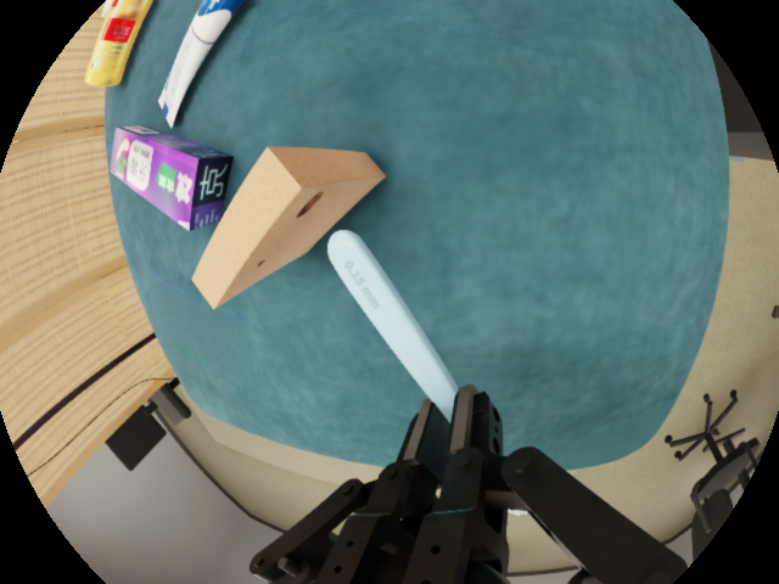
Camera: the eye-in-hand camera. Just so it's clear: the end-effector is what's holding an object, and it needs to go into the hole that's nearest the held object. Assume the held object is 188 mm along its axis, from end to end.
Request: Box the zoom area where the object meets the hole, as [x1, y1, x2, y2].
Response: [240, 160, 450, 370]
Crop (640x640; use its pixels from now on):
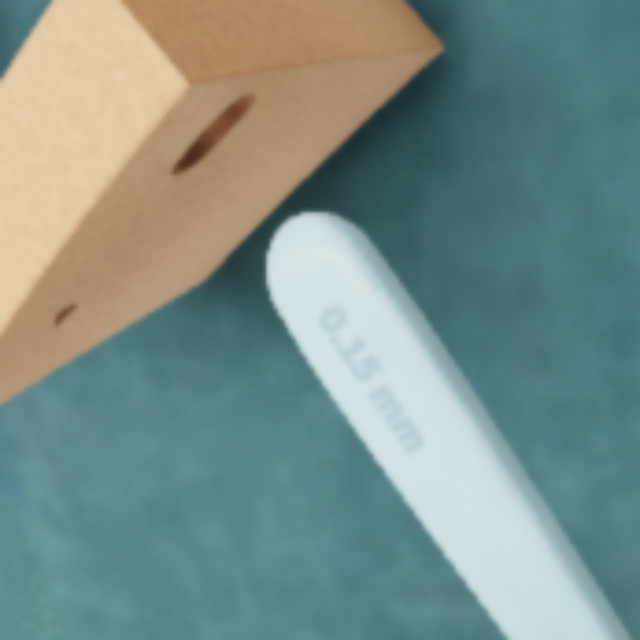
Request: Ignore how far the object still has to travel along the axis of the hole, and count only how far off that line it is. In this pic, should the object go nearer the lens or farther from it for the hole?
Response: Farther
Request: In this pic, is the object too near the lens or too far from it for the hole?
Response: Too near
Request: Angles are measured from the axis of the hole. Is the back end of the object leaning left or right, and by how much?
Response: Left, 7°
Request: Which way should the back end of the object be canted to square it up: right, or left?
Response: It should be canted right.
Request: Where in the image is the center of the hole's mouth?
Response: (213, 134)
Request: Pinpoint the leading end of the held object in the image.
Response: (288, 220)
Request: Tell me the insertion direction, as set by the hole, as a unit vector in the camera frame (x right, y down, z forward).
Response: [-0.63, -0.76, -0.16]
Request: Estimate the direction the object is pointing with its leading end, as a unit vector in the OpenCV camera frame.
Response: [-0.54, -0.83, -0.15]
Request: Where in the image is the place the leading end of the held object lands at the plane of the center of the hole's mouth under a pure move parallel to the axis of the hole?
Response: (206, 121)
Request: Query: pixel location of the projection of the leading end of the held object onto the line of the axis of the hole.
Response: (291, 227)
